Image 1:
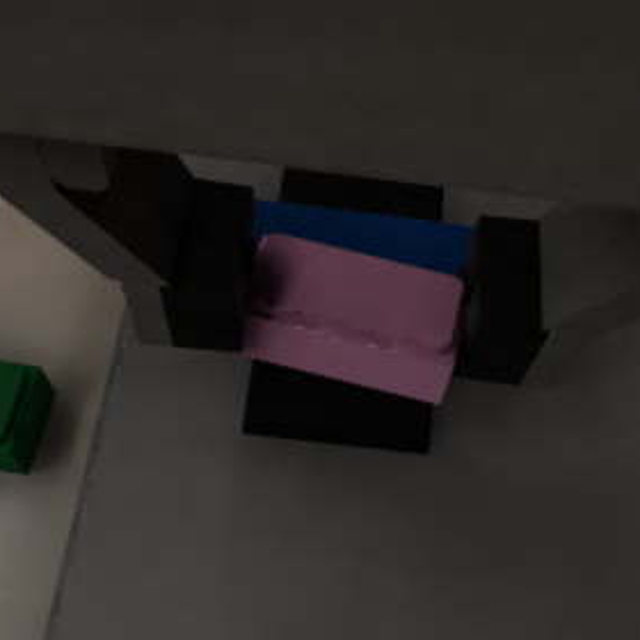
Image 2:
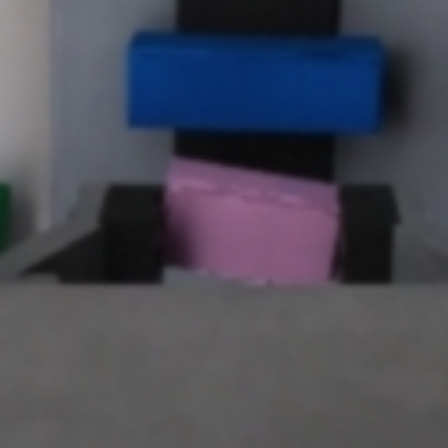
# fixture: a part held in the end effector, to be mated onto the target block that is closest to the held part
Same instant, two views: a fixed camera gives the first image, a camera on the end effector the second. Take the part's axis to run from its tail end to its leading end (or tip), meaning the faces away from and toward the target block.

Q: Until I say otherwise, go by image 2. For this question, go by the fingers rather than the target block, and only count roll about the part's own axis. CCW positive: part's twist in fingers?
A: -10°
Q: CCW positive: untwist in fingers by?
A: +10°
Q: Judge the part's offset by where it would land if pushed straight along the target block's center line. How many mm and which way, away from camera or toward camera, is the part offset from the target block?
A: 21.4 mm away from the camera.
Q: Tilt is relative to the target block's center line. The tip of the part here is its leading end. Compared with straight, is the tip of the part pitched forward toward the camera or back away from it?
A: The tip is pitched back away from the camera.
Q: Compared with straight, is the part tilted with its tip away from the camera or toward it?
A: It's tilted with its tip away from the camera.
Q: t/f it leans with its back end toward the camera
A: true
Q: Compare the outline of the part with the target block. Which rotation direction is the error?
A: Clockwise
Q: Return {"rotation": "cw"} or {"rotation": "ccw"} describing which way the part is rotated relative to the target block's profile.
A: {"rotation": "cw"}
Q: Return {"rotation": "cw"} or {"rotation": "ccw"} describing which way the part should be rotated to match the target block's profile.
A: {"rotation": "ccw"}
